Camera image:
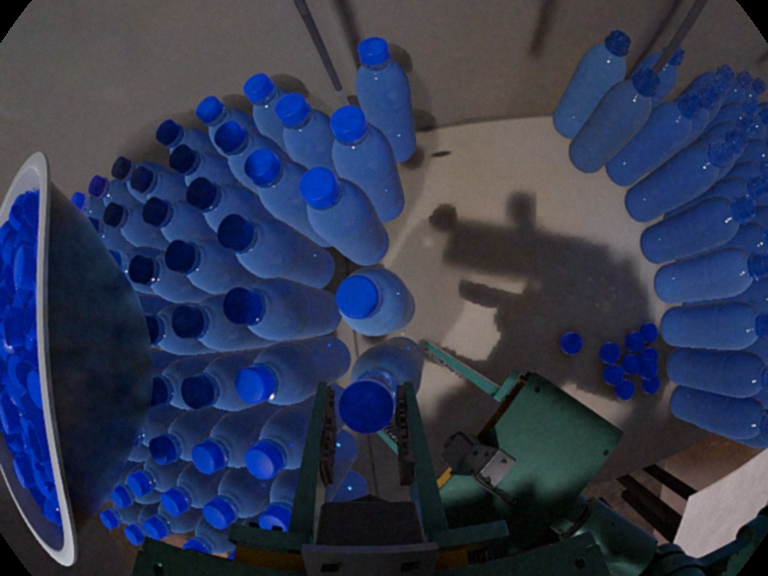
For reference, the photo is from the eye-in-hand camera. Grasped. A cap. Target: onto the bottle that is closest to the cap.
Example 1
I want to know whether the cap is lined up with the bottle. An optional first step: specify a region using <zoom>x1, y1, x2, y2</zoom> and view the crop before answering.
<zoom>320, 350, 420, 450</zoom>
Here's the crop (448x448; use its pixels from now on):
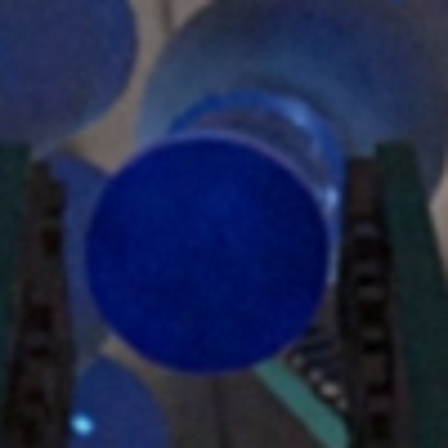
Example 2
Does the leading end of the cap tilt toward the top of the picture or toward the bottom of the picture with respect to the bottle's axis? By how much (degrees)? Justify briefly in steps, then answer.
Leading end at (207, 245)
10 mm back along its center line: (207, 255)
If it were straight, that would be at (190, 267)
The difference has a component of 12.3 px toward the top of the picture
At about 8.14 px/mm, that's 12.3 / 8.14 = 1.5 mm
Its rear end leans asin(1.5 / 10) = 9° that way, so its leading end points toward the bottom of the picture
Answer: Down, 9°
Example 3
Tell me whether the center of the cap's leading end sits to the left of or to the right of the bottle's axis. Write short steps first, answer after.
Leading end at (207, 245), bottle at (232, 211)
Gap along the axis ≈ 28.4 mm
Pushed straight on, it lands at (247, 193)
Its miss has a component of 15.3 px to the right
Scale that way ≈ 6.95 px/mm
Offset = 15.3 / 6.95 = 2.2 mm
Answer: Right
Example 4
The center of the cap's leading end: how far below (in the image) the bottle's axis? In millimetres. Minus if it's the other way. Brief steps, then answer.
Leading end at (207, 245), bottle at (232, 211)
Gap along the axis ≈ 28.4 mm
Pushed straight on, it lands at (247, 193)
Its miss has a component of 19.1 px toward the top of the picture
Scale that way ≈ 6.72 px/mm
Offset = 19.1 / 6.72 = 2.8 mm
Answer: -2.8
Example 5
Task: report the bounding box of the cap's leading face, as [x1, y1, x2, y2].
[88, 128, 326, 359]
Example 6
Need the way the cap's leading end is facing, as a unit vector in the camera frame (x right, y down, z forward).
[-0.06, 0.25, 0.97]
